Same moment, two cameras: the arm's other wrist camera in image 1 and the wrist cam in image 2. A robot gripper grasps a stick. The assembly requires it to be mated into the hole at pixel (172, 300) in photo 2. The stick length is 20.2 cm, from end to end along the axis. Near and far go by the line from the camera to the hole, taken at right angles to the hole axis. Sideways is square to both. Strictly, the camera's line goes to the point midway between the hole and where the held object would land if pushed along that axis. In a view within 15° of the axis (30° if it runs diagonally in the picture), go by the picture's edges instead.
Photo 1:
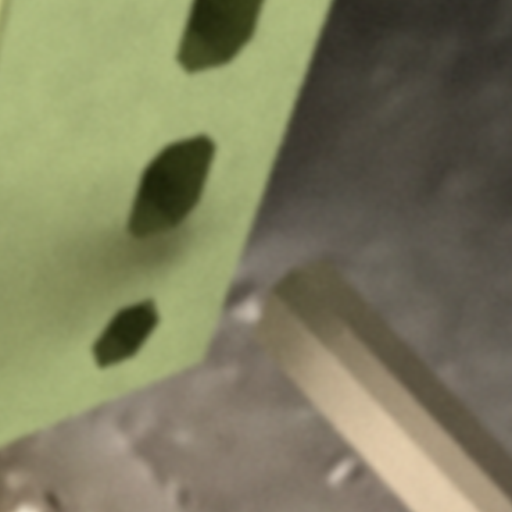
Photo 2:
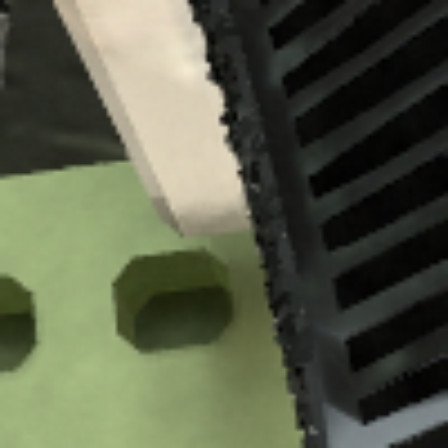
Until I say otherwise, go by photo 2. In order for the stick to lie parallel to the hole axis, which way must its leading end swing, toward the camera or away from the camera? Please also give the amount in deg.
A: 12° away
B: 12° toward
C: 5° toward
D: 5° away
C
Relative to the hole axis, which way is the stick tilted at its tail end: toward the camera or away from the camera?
toward
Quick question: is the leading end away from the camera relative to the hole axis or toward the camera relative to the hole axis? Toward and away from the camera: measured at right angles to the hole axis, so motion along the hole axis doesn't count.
away
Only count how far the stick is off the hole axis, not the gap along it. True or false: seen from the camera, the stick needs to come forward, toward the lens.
True
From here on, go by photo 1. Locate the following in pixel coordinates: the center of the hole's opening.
[171, 187]
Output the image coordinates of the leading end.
[292, 302]
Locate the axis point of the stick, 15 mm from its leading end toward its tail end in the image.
[389, 406]
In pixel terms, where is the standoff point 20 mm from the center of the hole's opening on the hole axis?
[315, 319]
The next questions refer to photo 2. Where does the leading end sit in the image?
[213, 188]
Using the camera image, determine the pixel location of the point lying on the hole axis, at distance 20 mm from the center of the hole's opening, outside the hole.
[144, 244]
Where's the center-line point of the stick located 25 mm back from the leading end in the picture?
[189, 124]
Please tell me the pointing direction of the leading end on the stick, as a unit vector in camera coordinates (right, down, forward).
[0.05, 0.28, 0.96]
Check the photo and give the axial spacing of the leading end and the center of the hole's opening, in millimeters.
13.1
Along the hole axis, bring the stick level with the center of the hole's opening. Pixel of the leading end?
[228, 227]
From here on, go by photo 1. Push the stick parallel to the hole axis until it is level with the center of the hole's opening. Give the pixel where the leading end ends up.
[203, 220]
